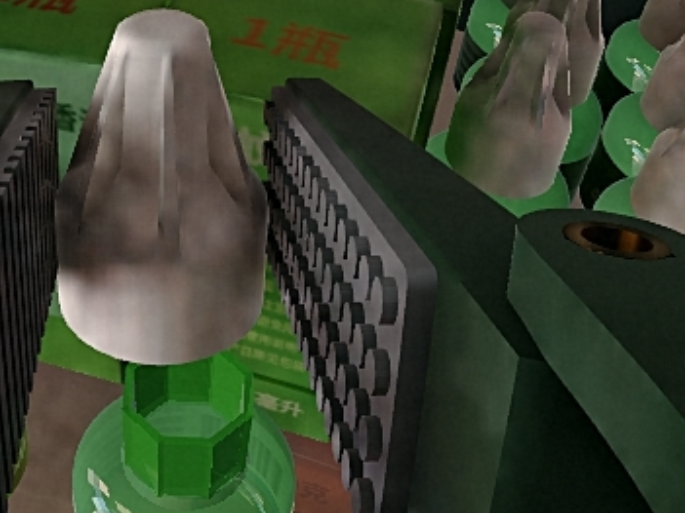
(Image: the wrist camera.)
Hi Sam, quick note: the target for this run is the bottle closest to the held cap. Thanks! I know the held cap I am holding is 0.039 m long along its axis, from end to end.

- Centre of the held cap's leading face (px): [161, 292]
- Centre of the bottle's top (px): [188, 390]
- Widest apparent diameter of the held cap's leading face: 203 px
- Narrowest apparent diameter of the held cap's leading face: 137 px
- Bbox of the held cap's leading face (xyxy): [59, 229, 262, 366]
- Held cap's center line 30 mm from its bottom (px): [161, 96]
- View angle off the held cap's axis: 48°
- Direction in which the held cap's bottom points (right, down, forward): [-0.02, 0.66, 0.75]
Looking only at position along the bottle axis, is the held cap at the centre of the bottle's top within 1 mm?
No
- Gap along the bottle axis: 26 mm
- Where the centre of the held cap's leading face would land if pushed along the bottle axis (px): [160, 404]
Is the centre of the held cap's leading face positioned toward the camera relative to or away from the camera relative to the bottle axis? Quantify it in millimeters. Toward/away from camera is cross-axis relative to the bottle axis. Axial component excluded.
Toward, 3 mm
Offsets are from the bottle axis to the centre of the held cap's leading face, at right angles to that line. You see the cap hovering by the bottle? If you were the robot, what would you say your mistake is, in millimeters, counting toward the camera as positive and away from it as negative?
+3 mm
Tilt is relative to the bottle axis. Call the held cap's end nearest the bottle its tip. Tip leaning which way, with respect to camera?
Toward the camera.
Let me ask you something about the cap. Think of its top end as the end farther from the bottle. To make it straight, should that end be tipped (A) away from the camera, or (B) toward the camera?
B
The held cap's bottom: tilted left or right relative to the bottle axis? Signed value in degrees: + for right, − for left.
0
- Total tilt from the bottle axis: 6°
